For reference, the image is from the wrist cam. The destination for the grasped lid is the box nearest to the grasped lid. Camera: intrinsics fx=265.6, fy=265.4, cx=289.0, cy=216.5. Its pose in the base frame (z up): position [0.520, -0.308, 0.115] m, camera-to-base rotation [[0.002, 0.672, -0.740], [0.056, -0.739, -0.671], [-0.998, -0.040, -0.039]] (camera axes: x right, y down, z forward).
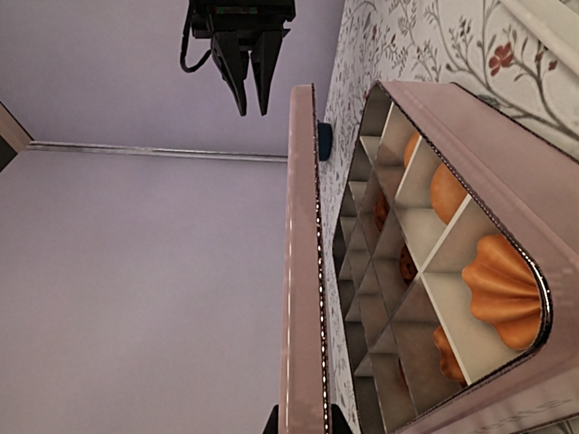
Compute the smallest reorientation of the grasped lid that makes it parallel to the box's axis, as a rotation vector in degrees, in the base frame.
[-6, 2, 0]
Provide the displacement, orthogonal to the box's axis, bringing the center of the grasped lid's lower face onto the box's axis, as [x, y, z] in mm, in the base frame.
[-6.5, 14.2, 0.0]
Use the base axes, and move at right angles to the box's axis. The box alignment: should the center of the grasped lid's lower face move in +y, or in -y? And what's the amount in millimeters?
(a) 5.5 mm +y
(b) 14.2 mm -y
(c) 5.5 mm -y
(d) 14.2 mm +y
d
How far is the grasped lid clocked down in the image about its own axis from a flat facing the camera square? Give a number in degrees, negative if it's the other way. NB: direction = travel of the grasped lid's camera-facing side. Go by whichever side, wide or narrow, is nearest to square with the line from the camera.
-20
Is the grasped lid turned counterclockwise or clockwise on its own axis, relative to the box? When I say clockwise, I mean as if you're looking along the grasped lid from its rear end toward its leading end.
Clockwise
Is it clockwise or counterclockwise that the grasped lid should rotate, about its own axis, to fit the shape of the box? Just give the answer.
Counterclockwise
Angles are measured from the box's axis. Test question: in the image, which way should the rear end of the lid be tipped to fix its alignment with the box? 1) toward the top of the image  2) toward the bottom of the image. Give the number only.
1
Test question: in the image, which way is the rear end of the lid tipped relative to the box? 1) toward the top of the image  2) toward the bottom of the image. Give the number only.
2
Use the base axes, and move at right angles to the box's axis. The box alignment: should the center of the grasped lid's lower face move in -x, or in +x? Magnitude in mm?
-x, 6.5 mm
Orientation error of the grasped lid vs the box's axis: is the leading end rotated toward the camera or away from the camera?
Toward
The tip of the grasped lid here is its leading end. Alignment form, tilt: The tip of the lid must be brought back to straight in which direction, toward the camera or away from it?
The tip must be brought back 6° away from the camera.
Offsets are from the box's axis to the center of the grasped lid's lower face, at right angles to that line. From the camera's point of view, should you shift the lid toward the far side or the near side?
The near side
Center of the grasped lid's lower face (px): (314, 275)
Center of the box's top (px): (368, 257)
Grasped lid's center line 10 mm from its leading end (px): (300, 275)
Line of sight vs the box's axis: 71°
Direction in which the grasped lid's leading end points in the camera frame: [1.00, -0.01, -0.06]
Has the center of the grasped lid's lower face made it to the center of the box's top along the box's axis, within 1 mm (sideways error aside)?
No
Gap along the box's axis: 35.5 mm
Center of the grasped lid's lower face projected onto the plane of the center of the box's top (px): (365, 277)
